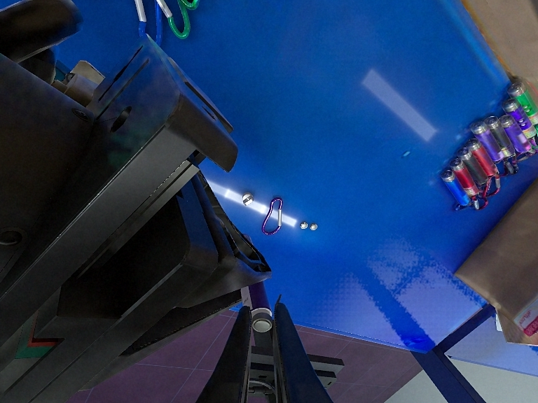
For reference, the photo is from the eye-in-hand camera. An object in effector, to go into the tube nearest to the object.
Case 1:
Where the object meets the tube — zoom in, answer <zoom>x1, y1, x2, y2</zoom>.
<zoom>210, 250, 310, 350</zoom>
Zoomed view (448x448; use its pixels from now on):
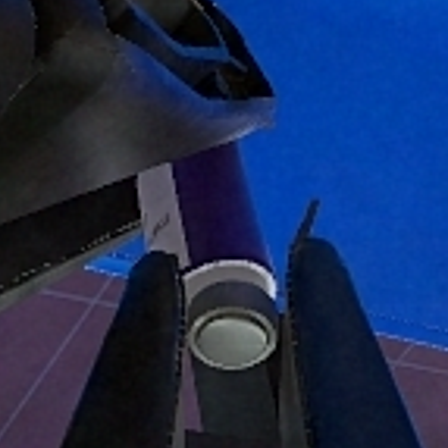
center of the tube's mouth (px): (218, 300)
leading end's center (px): (232, 310)
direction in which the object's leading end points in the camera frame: [-0.01, -0.39, 0.92]
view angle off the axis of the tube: 54.4°
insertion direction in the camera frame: [-0.22, -0.44, 0.87]
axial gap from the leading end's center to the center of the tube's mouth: 5.9 mm
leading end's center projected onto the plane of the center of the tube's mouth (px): (221, 259)
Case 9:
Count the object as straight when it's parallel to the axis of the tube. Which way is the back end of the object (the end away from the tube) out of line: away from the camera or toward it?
Toward it
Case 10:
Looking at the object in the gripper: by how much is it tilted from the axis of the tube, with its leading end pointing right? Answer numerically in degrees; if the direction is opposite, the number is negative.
11.1
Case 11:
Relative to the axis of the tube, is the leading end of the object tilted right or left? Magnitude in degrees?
right, 11.1°
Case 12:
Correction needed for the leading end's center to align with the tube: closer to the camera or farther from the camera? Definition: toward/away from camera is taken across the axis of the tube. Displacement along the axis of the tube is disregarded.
farther
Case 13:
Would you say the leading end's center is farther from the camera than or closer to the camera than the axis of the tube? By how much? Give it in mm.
closer, 6.2 mm
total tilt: 12.4°
